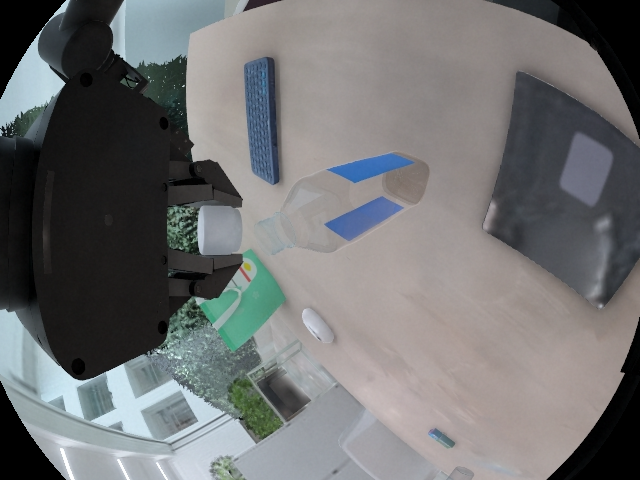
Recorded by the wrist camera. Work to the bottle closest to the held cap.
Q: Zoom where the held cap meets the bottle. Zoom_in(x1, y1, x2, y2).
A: zoom_in(180, 180, 300, 300)
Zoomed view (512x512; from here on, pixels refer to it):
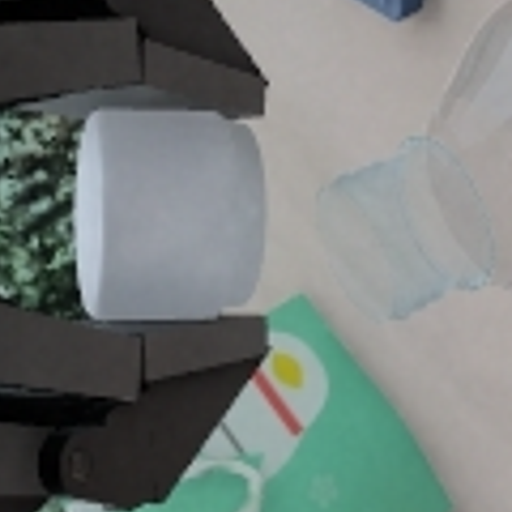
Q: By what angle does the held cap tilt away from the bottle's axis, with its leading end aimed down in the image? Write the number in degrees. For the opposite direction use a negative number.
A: 22
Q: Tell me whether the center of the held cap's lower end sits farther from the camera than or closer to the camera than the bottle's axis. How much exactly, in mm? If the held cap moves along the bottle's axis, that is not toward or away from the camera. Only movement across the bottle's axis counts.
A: 3 mm closer
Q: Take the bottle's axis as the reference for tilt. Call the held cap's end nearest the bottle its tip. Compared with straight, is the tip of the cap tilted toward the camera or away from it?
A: The tip is tilted 3° away from the camera.
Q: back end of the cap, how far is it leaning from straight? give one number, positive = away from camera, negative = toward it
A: -3°
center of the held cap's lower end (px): (238, 214)
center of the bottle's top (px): (363, 250)
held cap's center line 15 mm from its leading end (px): (147, 214)
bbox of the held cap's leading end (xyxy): [214, 121, 267, 307]
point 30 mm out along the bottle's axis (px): (205, 325)
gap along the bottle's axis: 18 mm
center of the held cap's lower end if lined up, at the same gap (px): (268, 294)
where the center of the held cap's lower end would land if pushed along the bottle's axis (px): (337, 172)
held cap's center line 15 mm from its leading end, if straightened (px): (154, 251)
